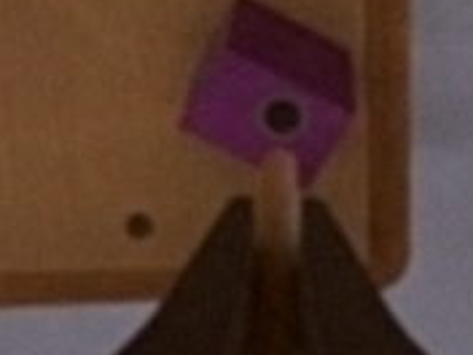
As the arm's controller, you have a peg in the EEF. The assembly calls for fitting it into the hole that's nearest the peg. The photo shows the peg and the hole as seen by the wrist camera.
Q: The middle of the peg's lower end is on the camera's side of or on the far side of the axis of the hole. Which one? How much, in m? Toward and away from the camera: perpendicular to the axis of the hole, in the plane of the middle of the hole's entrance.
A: 0.002 m to the camera's side
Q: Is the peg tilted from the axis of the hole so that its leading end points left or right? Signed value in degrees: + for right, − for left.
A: -2
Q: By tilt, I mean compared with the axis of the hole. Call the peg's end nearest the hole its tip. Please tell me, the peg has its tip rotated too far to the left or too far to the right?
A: Too far to the left.
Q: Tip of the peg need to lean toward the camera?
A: No
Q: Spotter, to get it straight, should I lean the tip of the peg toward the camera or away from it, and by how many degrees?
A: Away from the camera, 5°
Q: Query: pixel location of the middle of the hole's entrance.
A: (282, 116)
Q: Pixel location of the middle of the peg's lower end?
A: (279, 162)
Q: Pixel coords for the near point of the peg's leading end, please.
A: (280, 149)
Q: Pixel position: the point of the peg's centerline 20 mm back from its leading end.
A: (276, 262)
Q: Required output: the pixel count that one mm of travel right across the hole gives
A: 5.7
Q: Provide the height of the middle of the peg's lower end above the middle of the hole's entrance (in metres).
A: 0.017
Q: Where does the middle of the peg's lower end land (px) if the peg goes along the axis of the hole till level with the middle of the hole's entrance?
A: (283, 106)
